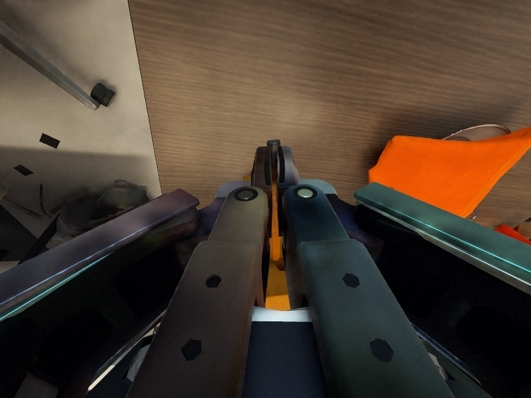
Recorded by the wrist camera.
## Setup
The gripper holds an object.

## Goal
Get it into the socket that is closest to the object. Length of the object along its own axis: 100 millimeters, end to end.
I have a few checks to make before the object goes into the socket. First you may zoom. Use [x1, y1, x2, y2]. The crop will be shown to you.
[230, 200, 330, 300]
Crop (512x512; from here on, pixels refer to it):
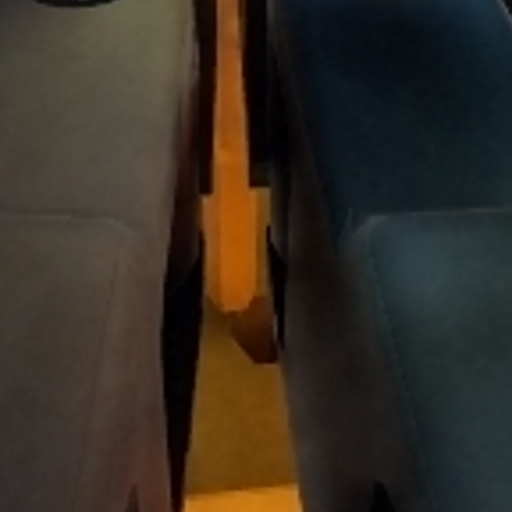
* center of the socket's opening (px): (268, 328)
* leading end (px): (231, 294)
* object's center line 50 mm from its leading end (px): (228, 79)
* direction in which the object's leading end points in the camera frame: [0.04, 0.71, 0.70]
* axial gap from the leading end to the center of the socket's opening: 6.7 mm
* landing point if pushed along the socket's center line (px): (228, 317)
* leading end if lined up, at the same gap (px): (273, 305)
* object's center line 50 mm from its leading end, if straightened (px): (264, 70)
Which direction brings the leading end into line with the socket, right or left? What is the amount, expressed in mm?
right, 6.4 mm
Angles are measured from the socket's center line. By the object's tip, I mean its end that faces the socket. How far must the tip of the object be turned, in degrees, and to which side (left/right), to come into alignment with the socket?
5 degrees, left
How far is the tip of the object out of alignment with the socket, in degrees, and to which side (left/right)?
5 degrees, right
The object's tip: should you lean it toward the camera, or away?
toward
